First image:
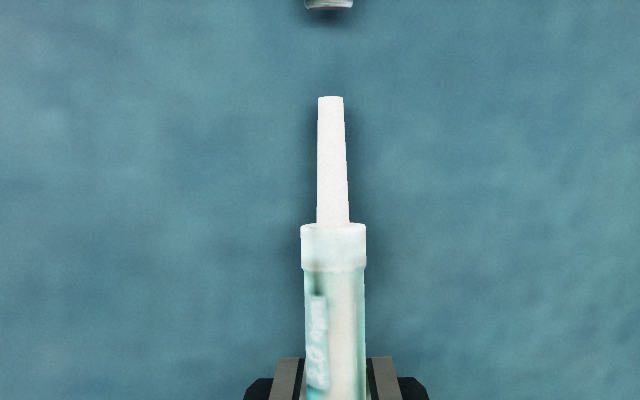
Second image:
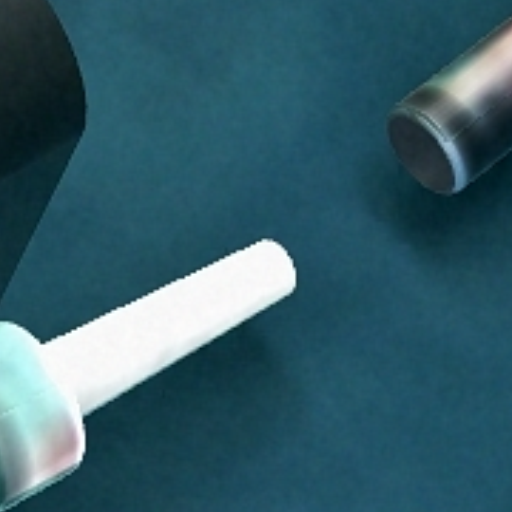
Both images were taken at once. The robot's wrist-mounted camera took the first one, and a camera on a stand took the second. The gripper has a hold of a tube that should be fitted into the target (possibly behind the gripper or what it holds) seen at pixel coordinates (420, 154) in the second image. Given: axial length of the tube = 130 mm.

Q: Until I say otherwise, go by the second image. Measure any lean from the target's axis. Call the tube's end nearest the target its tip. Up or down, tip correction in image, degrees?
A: Up 8°
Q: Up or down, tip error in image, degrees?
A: Down 8°
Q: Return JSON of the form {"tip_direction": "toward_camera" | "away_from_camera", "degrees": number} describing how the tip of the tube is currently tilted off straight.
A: {"tip_direction": "away_from_camera", "degrees": 12}
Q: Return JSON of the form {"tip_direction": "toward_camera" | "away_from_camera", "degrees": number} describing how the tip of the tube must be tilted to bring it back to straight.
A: {"tip_direction": "toward_camera", "degrees": 12}
